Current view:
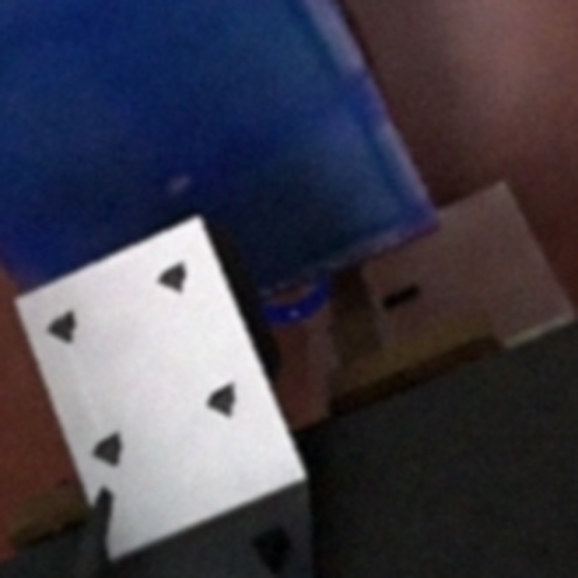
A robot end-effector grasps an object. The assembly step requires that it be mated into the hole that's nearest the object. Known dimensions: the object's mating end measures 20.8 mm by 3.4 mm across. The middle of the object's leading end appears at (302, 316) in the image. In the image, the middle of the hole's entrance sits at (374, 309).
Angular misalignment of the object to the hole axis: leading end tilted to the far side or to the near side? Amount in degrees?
15° to the far side
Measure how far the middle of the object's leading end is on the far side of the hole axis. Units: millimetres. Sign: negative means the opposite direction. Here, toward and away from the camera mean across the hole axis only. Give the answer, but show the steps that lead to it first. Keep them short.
Leading end at (302, 316), hole at (374, 309)
Gap along the axis ≈ 17.2 mm
Pushed straight in, it lands at (338, 370)
Its miss has a component of 28.2 px to the near side
Scale that way ≈ 2.87 px/mm
Offset = 28.2 / 2.87 = 9.8 mm
Answer: -9.8
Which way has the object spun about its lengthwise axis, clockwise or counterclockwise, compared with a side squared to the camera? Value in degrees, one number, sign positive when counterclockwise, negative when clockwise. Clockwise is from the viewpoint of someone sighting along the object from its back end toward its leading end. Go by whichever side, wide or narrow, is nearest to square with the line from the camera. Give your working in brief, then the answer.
Across its leading end, its midline runs from (280, 325) to (324, 307)
Square to the camera, that would run from (282, 331) to (322, 301)
So it's rolled about 19° clockwise
Answer: -19
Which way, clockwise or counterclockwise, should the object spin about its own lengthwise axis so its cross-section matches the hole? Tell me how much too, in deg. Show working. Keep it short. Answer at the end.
Across its leading end, its midline runs from (280, 325) to (324, 307)
Matched to the hole, that would run from (280, 324) to (324, 307)
So it's rolled about 1° counterclockwise
Answer: 1° clockwise
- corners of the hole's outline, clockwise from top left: (333, 321), (414, 285), (417, 296), (335, 333)
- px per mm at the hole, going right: 4.3
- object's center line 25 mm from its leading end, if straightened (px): (246, 232)
